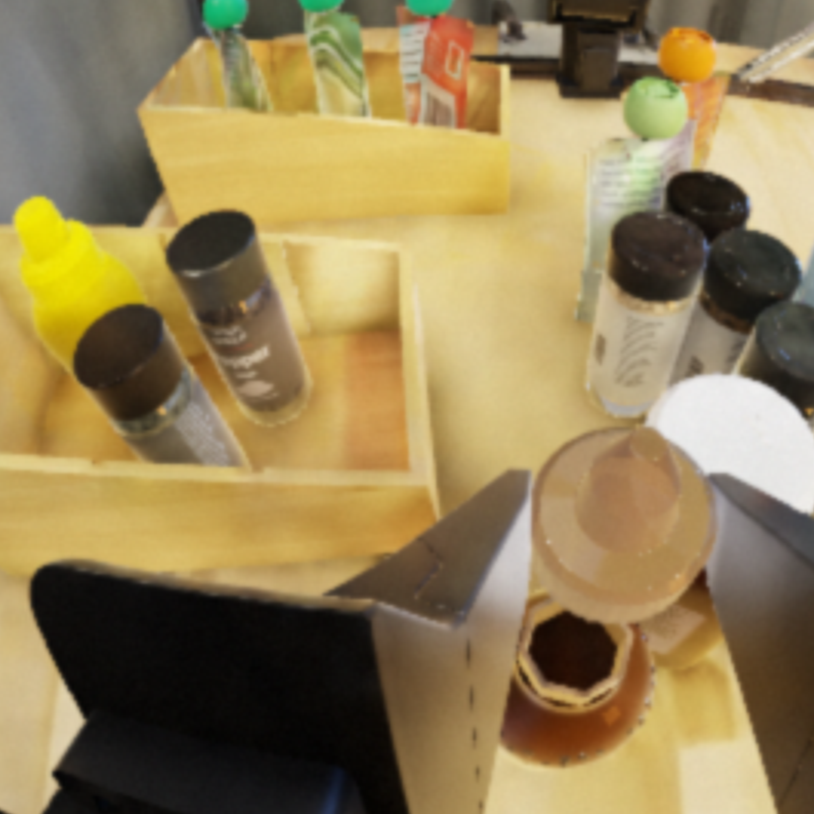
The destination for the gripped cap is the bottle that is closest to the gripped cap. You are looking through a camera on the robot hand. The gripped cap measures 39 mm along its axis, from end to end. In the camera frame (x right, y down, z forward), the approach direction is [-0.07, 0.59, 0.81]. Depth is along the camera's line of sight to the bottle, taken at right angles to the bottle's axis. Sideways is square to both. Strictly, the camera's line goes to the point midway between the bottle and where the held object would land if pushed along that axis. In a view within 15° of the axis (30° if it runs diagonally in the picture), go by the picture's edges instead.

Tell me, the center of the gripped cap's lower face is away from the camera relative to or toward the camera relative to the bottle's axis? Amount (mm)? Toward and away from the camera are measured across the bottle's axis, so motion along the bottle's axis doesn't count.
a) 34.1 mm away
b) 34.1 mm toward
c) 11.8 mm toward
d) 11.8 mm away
d
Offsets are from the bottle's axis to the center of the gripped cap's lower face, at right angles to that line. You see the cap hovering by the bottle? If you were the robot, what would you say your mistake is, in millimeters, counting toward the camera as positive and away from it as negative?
-11.8 mm
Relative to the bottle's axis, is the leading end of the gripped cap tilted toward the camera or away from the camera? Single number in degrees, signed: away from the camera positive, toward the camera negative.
+4.7
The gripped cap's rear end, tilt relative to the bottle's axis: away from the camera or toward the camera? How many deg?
Toward, 4.7°
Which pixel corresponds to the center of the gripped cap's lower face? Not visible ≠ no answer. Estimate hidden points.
[614, 541]
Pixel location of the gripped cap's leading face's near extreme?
[582, 619]
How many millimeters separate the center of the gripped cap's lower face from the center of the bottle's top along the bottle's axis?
Unclear from nearly end-on: roughly 24 to 39 mm. A side view would help.
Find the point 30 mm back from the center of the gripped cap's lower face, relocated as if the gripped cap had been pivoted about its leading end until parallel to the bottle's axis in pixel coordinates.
[645, 458]
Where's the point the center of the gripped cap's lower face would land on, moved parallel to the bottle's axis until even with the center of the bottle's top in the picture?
[593, 593]
